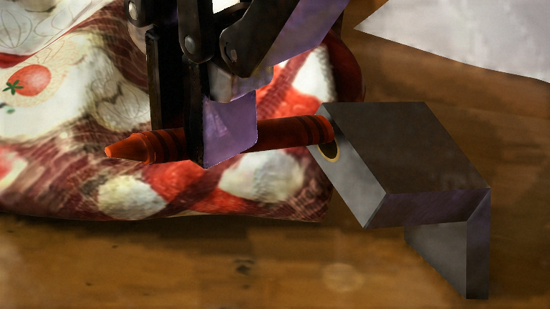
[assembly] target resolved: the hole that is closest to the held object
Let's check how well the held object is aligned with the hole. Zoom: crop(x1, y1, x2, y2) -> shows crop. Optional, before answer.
crop(230, 60, 370, 200)
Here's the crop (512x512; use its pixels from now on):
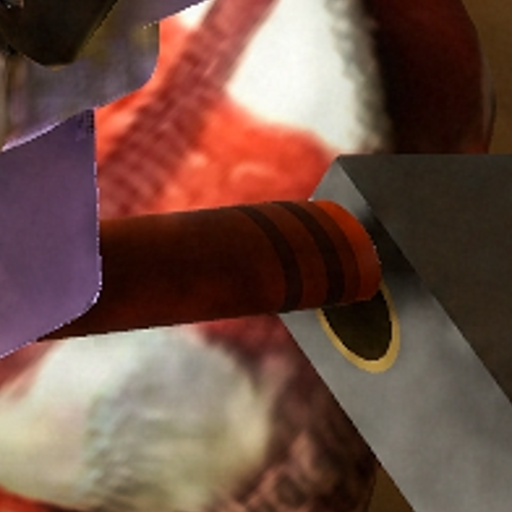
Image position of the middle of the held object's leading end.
(346, 249)
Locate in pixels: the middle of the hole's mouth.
(352, 302)
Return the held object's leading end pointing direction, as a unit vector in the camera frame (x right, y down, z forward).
[0.72, -0.09, 0.69]
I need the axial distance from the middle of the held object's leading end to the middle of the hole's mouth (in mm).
2.9 mm
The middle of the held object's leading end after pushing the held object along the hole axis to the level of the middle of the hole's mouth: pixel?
(371, 248)
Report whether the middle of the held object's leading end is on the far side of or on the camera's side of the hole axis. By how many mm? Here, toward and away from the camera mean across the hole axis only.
camera's side, 2.8 mm
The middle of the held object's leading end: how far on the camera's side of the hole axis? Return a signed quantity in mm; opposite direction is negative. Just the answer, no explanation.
+2.8
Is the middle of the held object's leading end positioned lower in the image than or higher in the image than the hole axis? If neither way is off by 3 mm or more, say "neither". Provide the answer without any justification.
higher
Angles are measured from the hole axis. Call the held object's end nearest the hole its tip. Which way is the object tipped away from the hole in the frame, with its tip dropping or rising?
rising
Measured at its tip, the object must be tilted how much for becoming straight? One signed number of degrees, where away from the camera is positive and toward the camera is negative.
-4°
